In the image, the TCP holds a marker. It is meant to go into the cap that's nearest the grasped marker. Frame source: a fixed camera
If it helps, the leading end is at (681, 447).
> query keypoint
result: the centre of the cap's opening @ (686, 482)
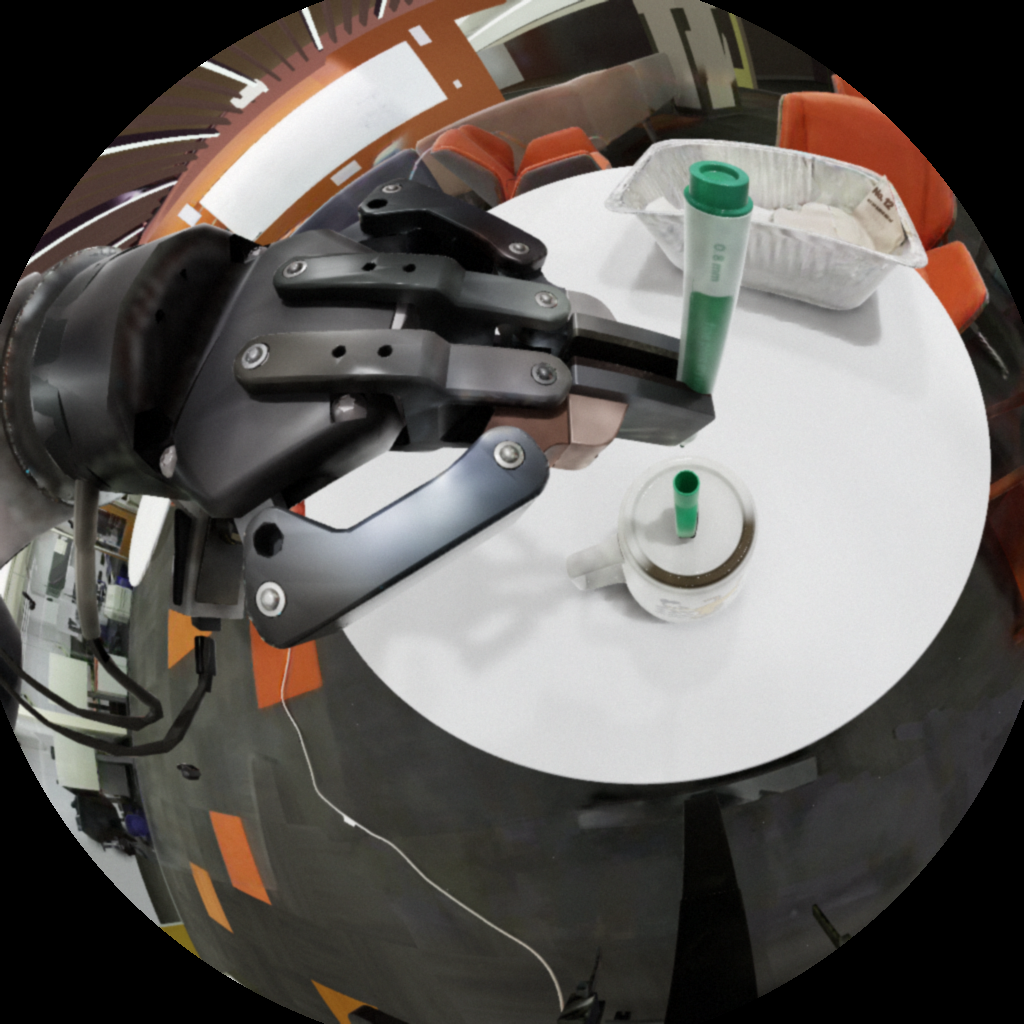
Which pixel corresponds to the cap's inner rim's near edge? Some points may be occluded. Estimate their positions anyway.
(686, 493)

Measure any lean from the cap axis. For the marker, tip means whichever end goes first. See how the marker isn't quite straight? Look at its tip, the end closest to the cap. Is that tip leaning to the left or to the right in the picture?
Left

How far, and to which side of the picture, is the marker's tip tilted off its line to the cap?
7° to the left

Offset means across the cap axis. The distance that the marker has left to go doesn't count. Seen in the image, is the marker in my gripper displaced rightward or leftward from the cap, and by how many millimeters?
Leftward, 1.6 mm

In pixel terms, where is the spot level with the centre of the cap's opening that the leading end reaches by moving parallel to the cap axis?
(682, 466)

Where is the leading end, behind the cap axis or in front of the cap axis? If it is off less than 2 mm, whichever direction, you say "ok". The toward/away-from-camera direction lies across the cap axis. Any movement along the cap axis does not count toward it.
behind

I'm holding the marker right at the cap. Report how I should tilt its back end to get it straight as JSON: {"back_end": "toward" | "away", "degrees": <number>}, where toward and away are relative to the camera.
{"back_end": "away", "degrees": 6}

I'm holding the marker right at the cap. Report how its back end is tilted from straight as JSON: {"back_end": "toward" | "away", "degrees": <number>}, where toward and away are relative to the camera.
{"back_end": "toward", "degrees": 6}

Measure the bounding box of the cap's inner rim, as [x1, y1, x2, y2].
[674, 471, 698, 493]

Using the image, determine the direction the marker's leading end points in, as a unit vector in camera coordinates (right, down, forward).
[0.32, 0.23, 0.92]

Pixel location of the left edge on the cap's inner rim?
(674, 482)

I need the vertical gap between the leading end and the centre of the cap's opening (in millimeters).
15.3 mm

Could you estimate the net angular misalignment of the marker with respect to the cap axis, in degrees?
9°
